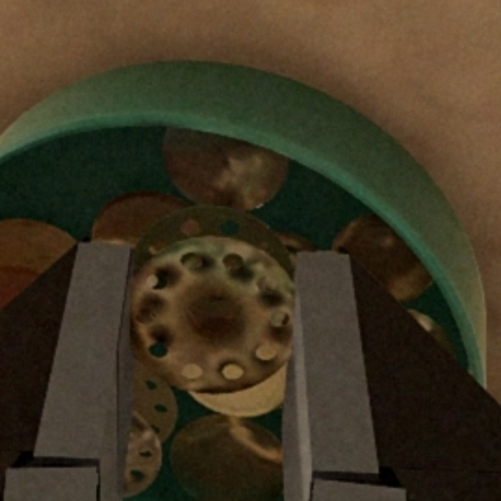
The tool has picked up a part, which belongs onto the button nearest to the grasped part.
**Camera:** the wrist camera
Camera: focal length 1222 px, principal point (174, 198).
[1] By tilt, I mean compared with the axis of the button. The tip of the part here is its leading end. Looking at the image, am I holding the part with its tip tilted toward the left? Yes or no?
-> Yes
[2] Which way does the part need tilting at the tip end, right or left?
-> Right
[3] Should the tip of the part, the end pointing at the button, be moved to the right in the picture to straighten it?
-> Yes
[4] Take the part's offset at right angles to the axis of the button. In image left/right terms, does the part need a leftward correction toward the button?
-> Yes
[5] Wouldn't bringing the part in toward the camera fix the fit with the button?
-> Yes
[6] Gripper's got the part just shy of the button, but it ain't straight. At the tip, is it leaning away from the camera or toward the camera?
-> Away
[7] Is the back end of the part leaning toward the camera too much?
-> Yes
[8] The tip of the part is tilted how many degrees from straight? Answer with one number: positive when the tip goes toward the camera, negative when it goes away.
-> -12.2°
